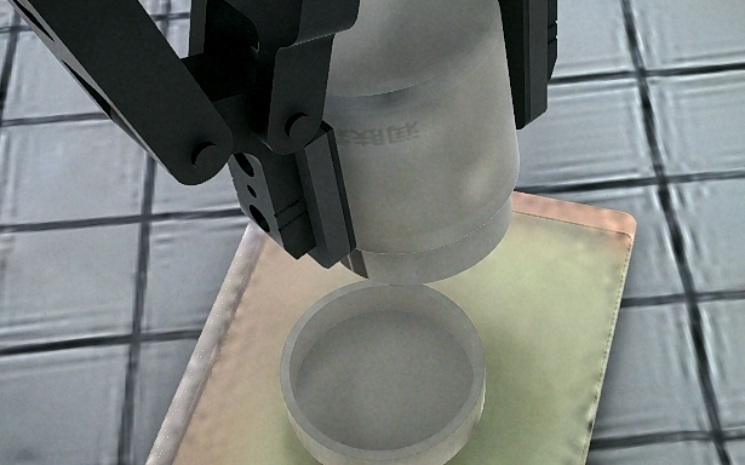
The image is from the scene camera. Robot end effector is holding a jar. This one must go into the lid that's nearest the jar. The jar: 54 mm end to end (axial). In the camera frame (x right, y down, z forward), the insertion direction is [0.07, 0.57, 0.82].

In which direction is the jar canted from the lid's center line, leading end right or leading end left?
right

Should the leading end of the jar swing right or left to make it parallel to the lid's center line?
left

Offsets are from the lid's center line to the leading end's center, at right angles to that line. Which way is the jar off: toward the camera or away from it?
Away from the camera, 23 mm.

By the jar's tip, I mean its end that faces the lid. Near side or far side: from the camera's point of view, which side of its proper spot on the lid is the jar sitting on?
Far side

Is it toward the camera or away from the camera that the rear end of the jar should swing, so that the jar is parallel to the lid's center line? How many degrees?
10.3 degrees toward

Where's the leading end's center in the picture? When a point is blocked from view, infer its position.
(418, 214)

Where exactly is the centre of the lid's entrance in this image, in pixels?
(381, 364)

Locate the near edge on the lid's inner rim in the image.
(389, 451)

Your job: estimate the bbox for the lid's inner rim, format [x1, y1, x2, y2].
[289, 286, 474, 449]

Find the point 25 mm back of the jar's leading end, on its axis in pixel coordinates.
(399, 129)

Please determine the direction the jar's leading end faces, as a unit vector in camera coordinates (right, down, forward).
[0.17, 0.70, 0.70]

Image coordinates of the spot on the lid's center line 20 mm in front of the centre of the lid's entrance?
(375, 319)

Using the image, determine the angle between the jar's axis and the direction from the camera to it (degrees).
45.9

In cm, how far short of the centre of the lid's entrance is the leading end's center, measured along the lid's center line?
2.5 cm

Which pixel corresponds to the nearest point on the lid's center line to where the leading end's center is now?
(373, 306)

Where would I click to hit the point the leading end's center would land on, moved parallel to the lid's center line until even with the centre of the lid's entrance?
(422, 276)
